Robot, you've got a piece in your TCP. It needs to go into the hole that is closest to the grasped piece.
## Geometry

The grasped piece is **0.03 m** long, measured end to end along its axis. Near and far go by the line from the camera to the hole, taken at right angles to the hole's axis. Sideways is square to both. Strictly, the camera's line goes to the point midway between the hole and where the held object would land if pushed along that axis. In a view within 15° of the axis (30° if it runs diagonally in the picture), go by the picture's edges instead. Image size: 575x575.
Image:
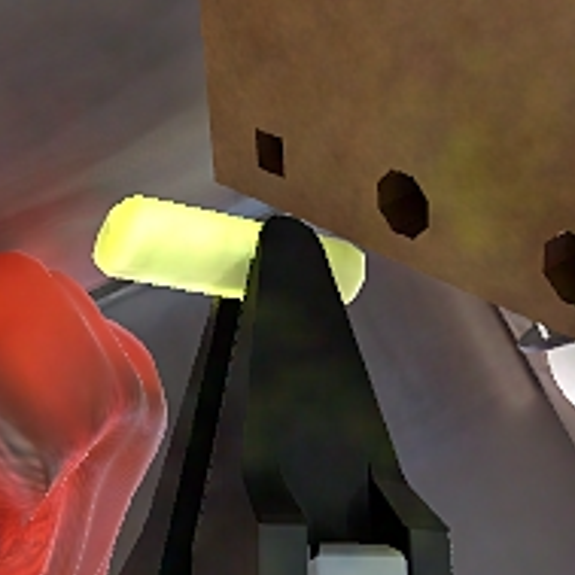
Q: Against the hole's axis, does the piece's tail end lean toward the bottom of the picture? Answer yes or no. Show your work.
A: Leading end at [351, 276]
20 mm back along its center line: [195, 246]
If it were straight, that would be at [212, 346]
The difference has a component of 98.1 px toward the top of the picture
At about 9.39 px/mm, that's 98.1 / 9.39 = 10.4 mm
Its tail end leans asin(10.4 / 20) = 31° that way, so its leading end points toward the bottom of the picture
Answer: no
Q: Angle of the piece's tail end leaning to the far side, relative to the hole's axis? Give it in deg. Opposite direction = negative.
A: 1
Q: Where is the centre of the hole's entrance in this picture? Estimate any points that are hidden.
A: [402, 204]
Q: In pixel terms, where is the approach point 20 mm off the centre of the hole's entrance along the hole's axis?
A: [279, 260]
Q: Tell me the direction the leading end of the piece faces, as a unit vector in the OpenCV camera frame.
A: [0.82, 0.28, 0.50]
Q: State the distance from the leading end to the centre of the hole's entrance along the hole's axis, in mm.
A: 11.4
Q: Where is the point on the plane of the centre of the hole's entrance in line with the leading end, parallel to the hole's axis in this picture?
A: [417, 243]
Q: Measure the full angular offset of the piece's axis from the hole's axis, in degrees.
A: 31
